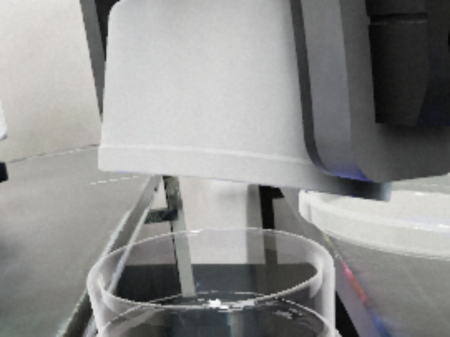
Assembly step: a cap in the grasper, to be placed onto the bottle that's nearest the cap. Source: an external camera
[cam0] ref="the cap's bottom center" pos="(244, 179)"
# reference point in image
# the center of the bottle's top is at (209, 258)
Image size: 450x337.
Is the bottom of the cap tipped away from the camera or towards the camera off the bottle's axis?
towards

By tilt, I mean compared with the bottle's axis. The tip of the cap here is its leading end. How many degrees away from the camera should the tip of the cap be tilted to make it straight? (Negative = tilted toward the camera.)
9°

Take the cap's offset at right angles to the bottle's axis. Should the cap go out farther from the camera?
No

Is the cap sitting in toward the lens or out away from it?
out

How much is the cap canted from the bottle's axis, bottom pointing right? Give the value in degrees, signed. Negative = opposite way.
-11

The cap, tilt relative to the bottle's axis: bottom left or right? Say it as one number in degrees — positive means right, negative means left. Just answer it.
-11

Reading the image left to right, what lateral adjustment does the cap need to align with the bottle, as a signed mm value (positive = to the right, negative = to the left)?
-6.1 mm

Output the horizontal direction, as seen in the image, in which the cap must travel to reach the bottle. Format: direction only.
left
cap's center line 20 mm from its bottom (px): (253, 43)
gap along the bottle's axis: 8.8 mm
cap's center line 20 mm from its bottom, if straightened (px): (225, 40)
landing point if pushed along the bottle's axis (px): (250, 238)
